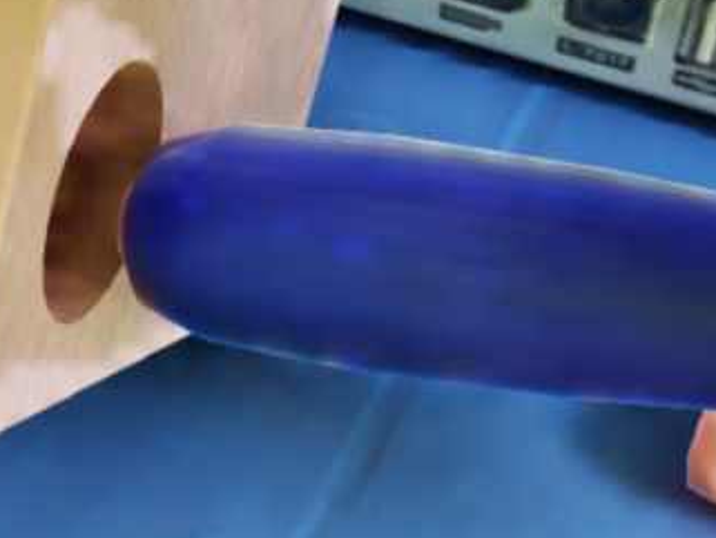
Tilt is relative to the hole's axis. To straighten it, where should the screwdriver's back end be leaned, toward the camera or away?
It should be leaned away from the camera.
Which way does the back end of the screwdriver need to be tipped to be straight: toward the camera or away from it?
The back end needs to be tipped away from the camera.
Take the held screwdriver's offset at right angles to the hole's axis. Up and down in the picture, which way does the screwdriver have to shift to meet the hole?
Up
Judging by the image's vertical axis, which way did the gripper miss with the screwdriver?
Down
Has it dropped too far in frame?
Yes
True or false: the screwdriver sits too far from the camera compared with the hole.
True
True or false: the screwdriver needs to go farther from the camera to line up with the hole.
False
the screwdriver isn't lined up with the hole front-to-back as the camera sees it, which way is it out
back, away from the camera
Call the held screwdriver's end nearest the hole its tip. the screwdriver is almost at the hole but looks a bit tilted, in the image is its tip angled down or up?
its tip is angled down.
